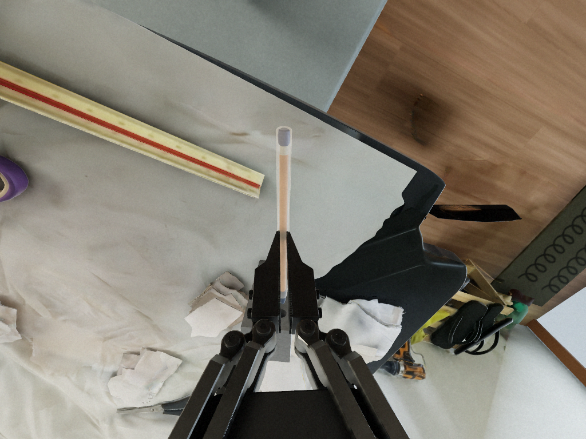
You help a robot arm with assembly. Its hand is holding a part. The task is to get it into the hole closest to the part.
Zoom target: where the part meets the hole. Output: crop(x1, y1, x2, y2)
crop(230, 260, 330, 360)
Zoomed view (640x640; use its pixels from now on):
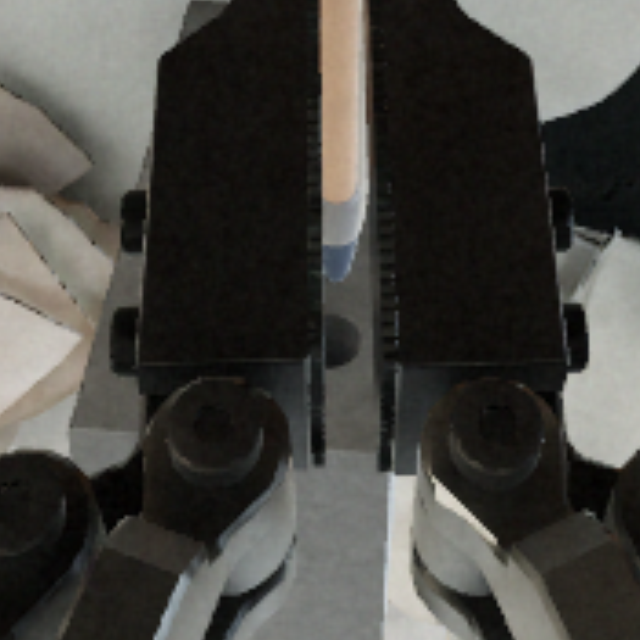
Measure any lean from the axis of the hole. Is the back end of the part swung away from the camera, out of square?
No
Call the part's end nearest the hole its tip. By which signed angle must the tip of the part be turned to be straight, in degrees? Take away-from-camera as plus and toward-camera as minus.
-5°
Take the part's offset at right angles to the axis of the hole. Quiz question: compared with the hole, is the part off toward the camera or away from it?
Toward it
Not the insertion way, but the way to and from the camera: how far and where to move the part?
3.6 mm farther from the camera
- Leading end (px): [335, 278]
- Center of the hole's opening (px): [330, 341]
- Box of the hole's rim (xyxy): [298, 315, 361, 368]
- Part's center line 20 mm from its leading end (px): [336, 179]
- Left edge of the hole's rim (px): [298, 341]
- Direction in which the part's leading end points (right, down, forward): [-0.03, 0.80, 0.60]
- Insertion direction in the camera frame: [-0.03, 0.85, 0.53]
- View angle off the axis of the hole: 38 degrees
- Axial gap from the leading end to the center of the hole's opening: 0.0172 m
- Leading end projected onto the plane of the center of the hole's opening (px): [334, 363]
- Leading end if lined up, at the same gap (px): [331, 255]
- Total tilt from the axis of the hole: 5 degrees
